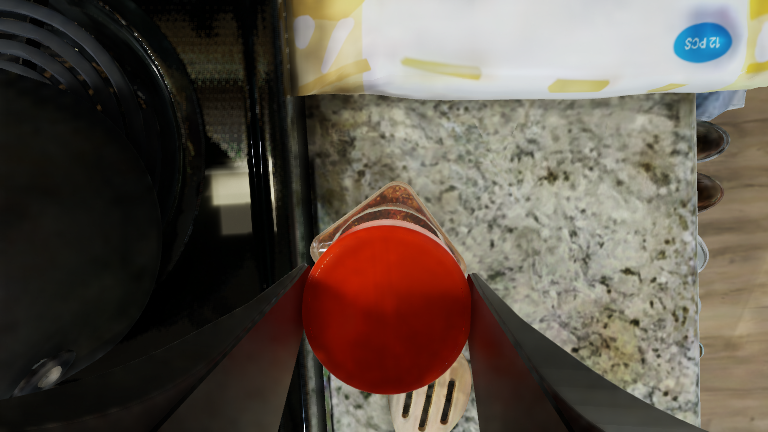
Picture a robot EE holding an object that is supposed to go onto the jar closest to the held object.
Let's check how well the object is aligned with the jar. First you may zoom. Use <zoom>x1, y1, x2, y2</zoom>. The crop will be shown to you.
<zoom>270, 162, 540, 432</zoom>
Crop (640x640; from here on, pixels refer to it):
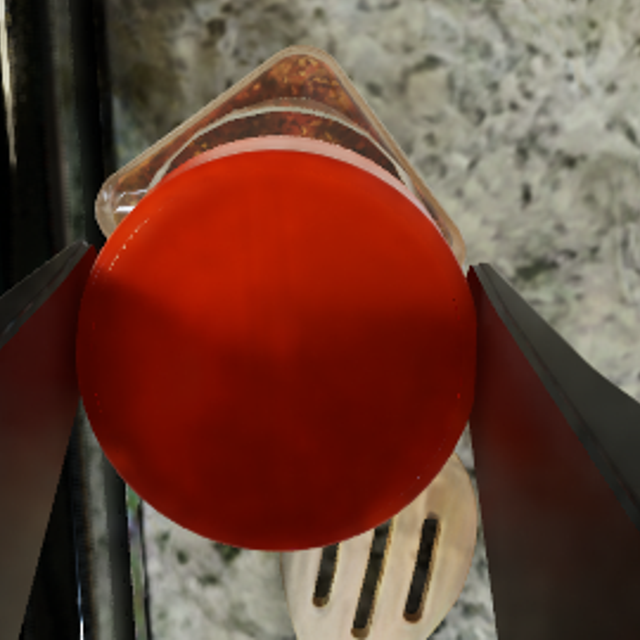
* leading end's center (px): (279, 316)
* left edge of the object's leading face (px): (99, 314)
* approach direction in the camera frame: [0.02, -0.05, 1.00]
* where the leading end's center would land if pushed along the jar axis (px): (279, 309)
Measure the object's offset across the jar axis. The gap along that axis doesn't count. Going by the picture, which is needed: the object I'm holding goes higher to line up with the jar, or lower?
higher
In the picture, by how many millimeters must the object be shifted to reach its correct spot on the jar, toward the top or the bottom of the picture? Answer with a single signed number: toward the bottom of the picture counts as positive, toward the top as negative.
-7 mm
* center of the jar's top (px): (282, 269)
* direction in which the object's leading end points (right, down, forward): [0.03, -0.05, 1.00]
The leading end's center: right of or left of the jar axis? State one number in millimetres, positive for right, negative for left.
0
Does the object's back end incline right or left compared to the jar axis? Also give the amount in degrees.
left, 0.4°
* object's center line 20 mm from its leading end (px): (276, 352)
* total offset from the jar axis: 7 mm
